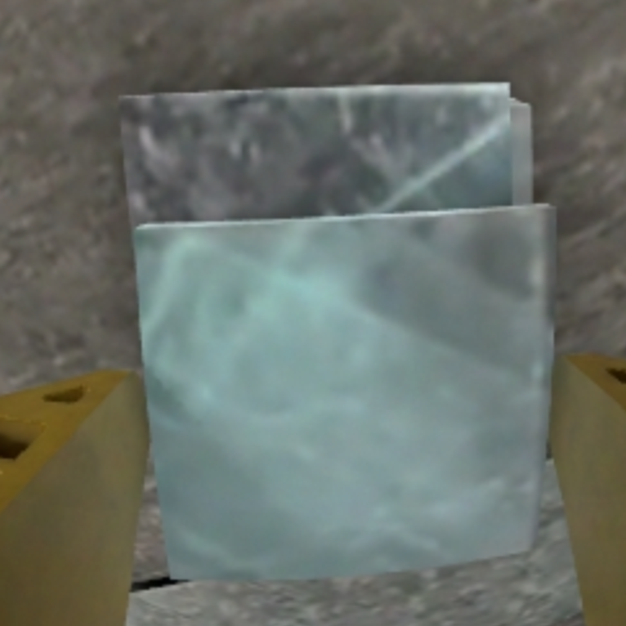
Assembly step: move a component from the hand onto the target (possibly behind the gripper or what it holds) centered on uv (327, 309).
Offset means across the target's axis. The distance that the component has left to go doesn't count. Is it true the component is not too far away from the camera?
No
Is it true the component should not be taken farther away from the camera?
Yes
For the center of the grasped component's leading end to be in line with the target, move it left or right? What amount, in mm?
4 mm left
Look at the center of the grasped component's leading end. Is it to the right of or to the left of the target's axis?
Right
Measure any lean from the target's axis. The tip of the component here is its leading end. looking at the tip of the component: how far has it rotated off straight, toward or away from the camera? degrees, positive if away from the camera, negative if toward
+9.8°
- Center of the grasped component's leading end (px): (348, 411)
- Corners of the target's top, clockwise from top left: (115, 96), (524, 79), (502, 468), (169, 474)
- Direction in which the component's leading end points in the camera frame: [0.02, 0.00, 1.00]
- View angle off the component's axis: 24.3°
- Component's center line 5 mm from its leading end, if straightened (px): (348, 428)
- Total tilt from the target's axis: 9.8°
